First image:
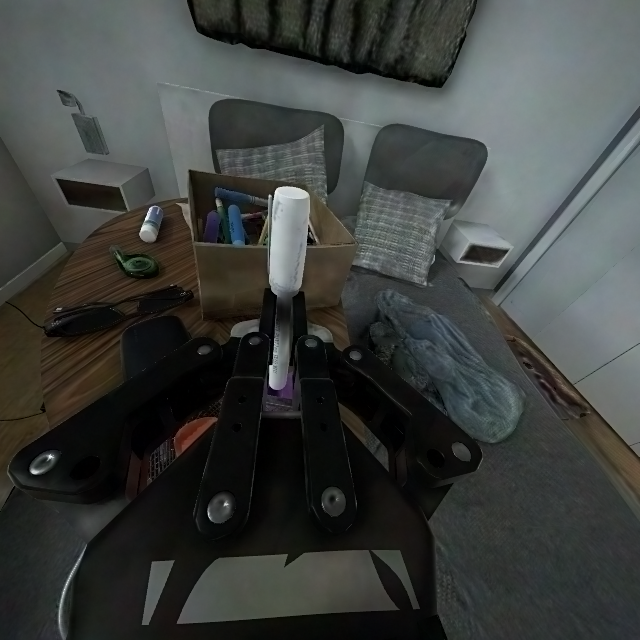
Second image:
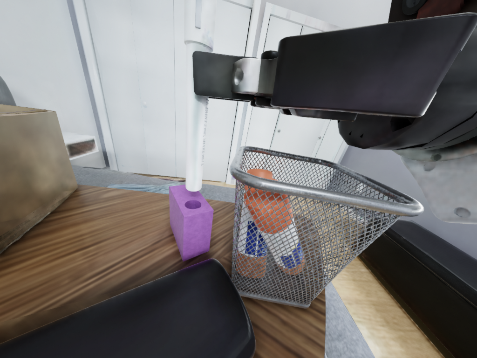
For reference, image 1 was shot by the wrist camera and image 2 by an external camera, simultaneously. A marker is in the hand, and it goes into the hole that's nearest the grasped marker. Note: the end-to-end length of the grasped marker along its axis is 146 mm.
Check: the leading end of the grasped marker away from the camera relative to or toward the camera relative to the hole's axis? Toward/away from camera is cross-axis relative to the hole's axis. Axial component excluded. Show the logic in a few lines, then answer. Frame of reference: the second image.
The second image: leading end at (193, 188), hole at (193, 204)
The first image: leading end at (277, 382), hole at (273, 394)
Let g be the gap along the axis, d the offset away from the second image's camera, and s the offset to the right in the second image
s ≈ -0.3 mm
In the second image it looks 14.7 mm out along the axis: 0.83 g + 0.55 d = 14.7
In the first image it looks 1.5 mm across the axis (right is positive): 0.96 d + 0.29 s = 1.5
Solving: g = 16.6 mm, d = 1.7 mm
=> away
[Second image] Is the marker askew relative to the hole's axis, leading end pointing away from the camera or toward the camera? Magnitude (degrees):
away, 3 degrees
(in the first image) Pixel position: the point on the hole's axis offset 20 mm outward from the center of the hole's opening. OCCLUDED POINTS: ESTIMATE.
(276, 381)
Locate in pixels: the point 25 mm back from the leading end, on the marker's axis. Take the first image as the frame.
(279, 364)
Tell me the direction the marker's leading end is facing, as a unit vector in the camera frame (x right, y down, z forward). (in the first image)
[-0.16, 0.71, 0.69]
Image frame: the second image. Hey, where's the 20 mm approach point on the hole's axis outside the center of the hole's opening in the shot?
(194, 185)
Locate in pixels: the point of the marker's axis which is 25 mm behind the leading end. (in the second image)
(194, 162)
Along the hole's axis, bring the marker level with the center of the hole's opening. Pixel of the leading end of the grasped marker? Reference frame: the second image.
(193, 203)
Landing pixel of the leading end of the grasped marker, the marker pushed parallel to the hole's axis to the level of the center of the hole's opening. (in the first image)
(275, 393)
